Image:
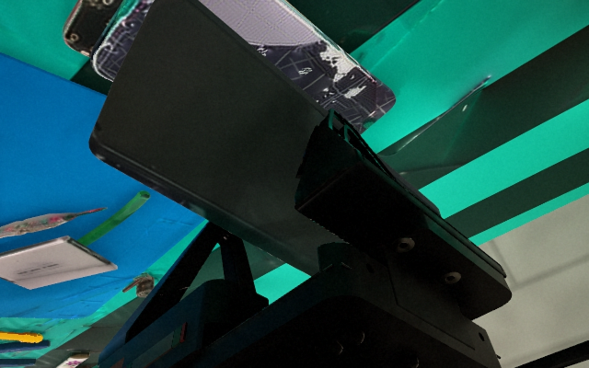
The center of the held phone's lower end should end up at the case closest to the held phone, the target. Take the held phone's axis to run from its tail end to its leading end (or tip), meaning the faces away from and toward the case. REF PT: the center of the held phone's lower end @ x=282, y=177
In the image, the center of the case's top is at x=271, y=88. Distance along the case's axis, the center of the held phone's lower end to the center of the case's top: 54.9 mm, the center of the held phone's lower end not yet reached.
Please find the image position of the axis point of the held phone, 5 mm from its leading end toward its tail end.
x=282, y=184
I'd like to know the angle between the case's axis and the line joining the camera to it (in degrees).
44.1°
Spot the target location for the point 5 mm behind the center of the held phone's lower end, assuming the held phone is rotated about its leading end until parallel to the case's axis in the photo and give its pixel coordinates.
x=284, y=186
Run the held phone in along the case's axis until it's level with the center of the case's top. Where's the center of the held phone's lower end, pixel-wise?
x=259, y=91
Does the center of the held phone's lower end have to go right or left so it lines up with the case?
Right
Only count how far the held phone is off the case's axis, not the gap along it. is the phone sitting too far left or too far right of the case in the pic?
too far left
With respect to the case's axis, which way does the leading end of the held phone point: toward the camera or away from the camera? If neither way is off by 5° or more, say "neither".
Away
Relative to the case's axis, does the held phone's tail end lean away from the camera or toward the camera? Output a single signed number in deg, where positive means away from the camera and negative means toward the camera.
-16.4
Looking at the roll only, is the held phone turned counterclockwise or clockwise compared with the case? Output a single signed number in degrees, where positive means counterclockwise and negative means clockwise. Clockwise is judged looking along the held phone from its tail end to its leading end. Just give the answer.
+1.2
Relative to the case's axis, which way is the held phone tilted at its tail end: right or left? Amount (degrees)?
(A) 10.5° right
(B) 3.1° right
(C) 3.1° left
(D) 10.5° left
D
